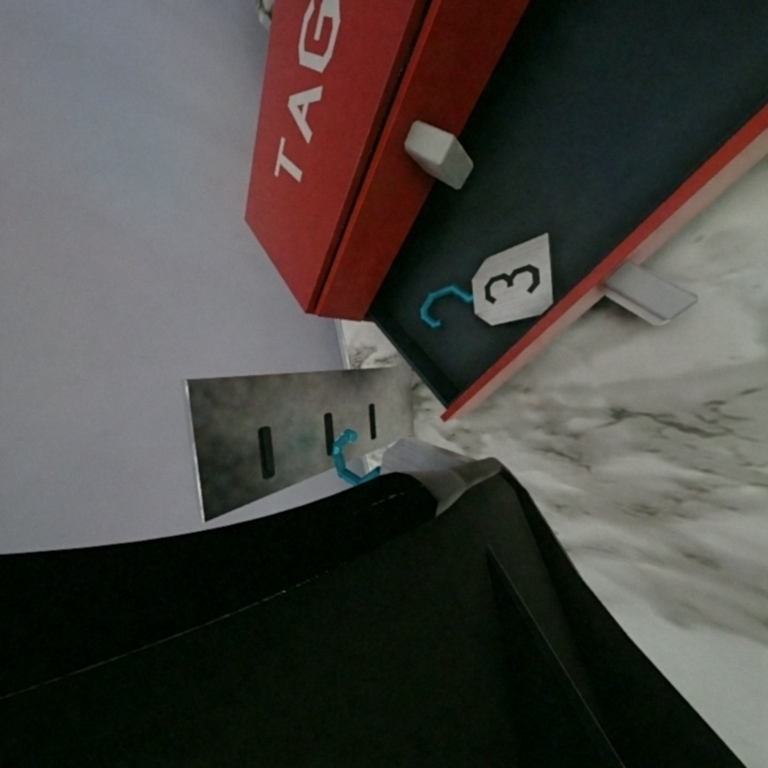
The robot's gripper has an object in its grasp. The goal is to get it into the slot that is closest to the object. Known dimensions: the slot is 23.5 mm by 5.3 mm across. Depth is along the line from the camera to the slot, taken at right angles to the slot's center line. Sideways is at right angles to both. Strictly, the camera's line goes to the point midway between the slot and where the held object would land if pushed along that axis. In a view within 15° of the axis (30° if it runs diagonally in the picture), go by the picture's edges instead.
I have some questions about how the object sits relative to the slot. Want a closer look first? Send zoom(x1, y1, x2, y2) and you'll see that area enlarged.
zoom(290, 370, 410, 490)
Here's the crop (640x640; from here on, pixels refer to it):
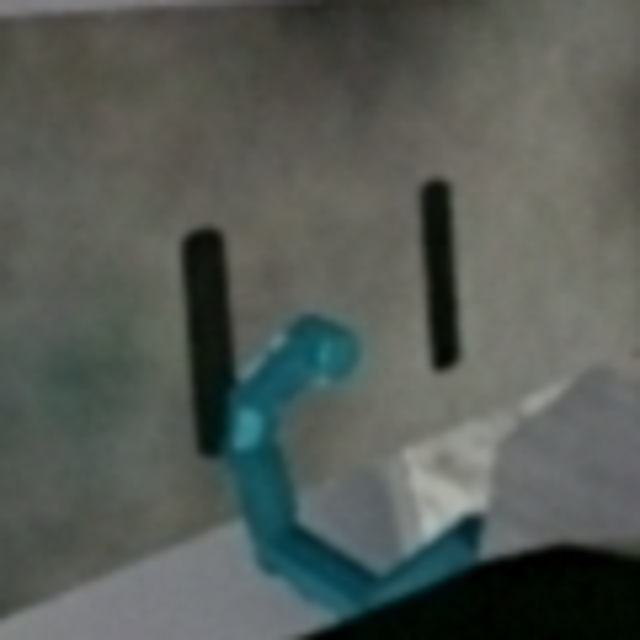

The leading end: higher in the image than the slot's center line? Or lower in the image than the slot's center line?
Lower

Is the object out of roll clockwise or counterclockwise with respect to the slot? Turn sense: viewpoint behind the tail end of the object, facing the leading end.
Clockwise

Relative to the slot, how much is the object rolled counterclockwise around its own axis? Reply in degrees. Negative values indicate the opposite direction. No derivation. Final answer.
-11

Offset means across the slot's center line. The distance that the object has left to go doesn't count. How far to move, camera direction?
1.4 mm away from the camera.

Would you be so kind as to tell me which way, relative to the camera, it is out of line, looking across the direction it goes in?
Toward the camera

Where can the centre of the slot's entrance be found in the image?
(210, 343)

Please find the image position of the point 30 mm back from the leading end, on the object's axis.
(455, 534)

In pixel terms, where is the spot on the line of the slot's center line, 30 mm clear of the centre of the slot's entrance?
(410, 400)

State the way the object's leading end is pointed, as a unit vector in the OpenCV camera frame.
[-0.69, -0.10, 0.72]

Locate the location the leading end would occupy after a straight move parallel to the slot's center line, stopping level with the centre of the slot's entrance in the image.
(179, 392)

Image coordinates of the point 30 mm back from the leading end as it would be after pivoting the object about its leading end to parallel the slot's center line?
(467, 493)
